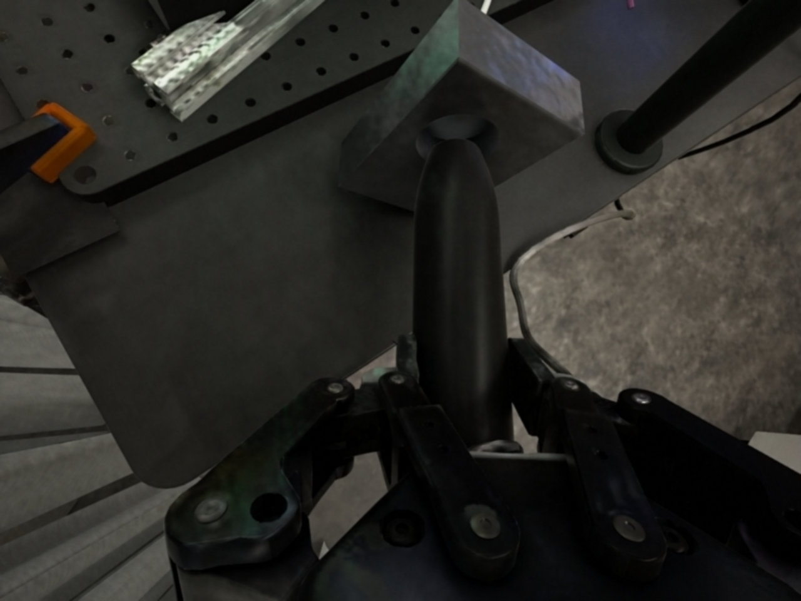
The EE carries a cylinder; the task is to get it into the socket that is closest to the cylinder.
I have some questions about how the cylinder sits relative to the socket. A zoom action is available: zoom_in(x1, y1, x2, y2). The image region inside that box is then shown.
zoom_in(350, 50, 740, 440)
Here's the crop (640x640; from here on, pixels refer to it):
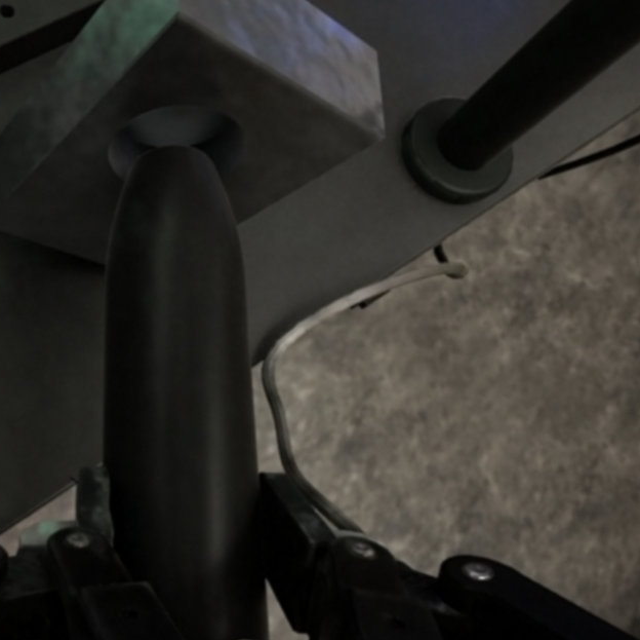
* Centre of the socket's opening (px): (176, 153)
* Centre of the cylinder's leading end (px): (170, 170)
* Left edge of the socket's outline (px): (108, 157)
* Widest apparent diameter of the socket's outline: 139 px
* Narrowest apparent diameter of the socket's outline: 86 px
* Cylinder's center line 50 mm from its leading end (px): (174, 323)
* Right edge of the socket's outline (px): (246, 149)
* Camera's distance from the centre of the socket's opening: 20.4 cm
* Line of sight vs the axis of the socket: 54°
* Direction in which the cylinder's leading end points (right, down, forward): [0.02, -0.95, 0.30]

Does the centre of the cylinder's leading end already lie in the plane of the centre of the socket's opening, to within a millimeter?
Yes
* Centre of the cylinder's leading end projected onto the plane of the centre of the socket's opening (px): (170, 167)
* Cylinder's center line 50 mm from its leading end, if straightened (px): (171, 327)

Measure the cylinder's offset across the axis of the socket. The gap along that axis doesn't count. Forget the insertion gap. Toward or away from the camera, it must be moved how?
Toward the camera

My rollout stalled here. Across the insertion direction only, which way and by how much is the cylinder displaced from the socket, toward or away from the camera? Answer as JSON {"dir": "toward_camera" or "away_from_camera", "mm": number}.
{"dir": "away_from_camera", "mm": 6.5}

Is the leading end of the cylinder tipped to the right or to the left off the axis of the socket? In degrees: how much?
Left, 1°

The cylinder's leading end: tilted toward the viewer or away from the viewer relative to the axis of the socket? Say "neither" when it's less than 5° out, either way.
neither

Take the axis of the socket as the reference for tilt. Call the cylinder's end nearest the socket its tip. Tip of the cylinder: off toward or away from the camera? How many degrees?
Away, 3°
